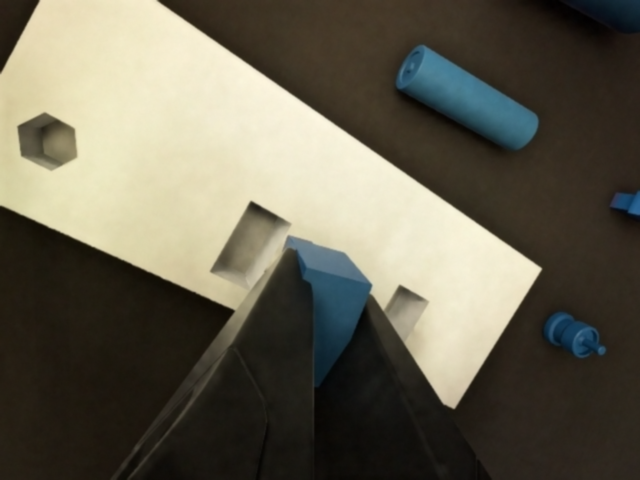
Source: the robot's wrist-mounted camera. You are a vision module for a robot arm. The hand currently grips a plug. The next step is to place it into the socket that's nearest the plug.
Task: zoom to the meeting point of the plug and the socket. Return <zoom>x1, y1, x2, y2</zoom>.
<zoom>120, 140, 370, 390</zoom>
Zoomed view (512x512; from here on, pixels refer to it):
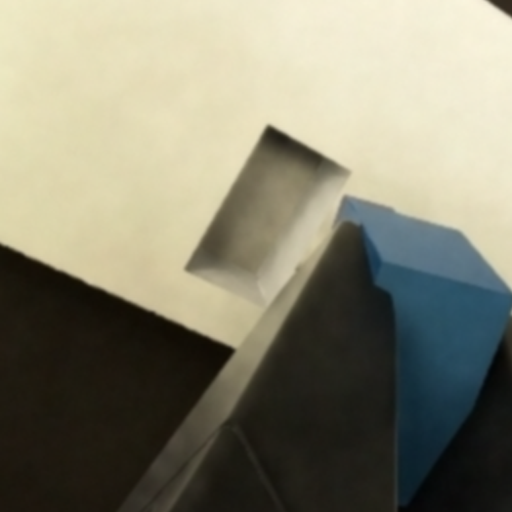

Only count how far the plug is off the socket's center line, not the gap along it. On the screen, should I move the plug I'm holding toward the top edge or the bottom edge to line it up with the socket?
top

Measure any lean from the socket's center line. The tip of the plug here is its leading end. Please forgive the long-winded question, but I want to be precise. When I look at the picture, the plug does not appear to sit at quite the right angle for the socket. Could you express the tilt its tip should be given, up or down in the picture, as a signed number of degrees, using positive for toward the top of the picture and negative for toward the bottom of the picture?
-4°

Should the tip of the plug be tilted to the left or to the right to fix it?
The tip should be tilted to the left.

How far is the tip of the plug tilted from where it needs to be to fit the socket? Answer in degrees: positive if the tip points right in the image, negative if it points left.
+4°

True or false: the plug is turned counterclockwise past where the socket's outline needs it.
True

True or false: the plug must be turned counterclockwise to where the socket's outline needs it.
False
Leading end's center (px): [353, 271]
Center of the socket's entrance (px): [269, 220]
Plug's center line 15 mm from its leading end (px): [379, 330]
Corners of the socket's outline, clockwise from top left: [267, 123], [352, 171], [270, 311], [183, 270]
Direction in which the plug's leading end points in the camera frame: [-0.23, -0.30, 0.93]
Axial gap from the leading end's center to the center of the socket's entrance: 20.2 mm
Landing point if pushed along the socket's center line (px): [318, 226]
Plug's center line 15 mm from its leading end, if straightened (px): [389, 319]
